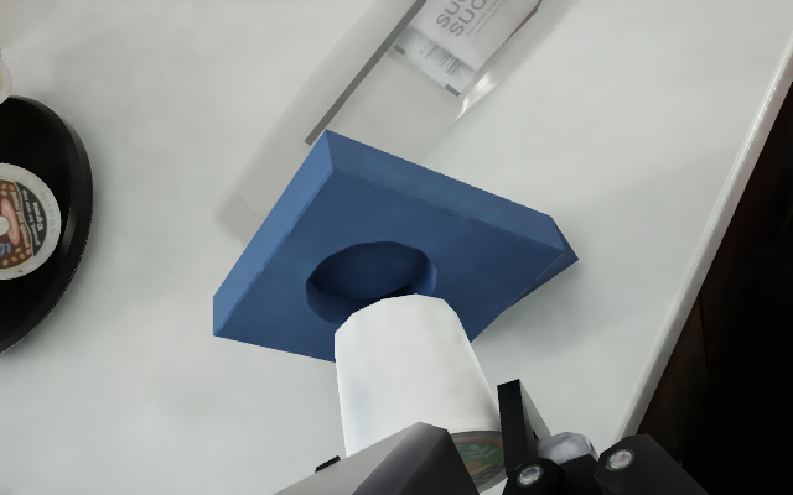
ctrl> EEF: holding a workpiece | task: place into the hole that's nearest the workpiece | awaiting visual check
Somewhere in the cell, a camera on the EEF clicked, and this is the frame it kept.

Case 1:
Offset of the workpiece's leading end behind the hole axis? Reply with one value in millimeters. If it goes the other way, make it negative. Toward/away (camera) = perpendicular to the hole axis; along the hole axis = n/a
+6.0

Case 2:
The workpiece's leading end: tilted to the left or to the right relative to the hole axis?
left

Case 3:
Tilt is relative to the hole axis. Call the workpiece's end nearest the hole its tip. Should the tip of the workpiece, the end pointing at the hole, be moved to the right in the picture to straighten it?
Yes

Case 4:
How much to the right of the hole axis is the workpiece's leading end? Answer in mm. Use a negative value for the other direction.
+4.3

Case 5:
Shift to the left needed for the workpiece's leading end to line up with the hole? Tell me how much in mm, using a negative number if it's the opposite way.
+4.3

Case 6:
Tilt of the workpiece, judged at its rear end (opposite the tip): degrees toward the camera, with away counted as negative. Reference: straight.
-5.3°

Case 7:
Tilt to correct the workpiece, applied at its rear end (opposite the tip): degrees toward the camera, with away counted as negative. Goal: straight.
5.3°
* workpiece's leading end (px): (394, 330)
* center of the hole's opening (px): (371, 287)
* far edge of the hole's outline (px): (379, 326)
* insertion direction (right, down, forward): [-0.16, -0.73, 0.67]
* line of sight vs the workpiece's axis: 59.4°
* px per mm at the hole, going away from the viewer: 2.1
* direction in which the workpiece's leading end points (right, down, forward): [-0.23, -0.77, 0.59]
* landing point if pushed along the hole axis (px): (388, 296)
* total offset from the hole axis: 7.4 mm
